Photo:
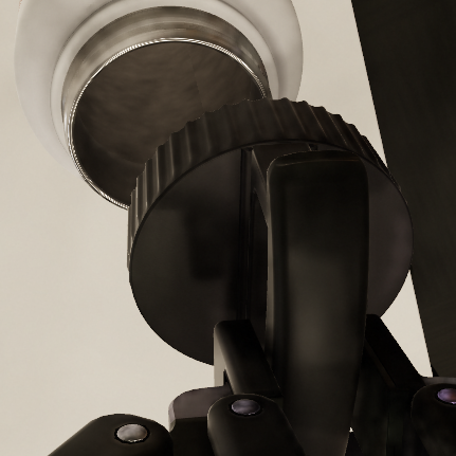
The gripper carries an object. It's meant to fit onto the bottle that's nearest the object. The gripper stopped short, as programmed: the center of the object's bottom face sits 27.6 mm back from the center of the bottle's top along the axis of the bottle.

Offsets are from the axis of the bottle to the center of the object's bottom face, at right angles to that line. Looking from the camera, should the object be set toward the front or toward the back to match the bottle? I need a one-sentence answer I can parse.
It should be set toward the front.
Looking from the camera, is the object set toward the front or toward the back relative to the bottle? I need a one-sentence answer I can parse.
It is set toward the back.
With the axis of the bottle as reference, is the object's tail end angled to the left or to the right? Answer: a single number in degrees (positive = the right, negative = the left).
0
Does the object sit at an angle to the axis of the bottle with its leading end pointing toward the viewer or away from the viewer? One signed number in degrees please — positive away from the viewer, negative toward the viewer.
4
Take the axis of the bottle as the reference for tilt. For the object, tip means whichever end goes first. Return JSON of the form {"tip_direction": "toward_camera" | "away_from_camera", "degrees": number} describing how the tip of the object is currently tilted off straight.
{"tip_direction": "away_from_camera", "degrees": 4}
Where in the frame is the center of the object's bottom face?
(257, 217)
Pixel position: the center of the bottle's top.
(171, 134)
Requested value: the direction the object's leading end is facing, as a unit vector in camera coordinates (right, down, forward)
[-0.07, -0.60, 0.79]
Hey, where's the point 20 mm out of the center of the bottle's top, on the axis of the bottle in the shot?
(177, 174)
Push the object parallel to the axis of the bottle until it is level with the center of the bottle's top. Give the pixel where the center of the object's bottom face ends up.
(241, 159)
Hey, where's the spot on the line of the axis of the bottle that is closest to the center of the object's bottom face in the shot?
(180, 191)
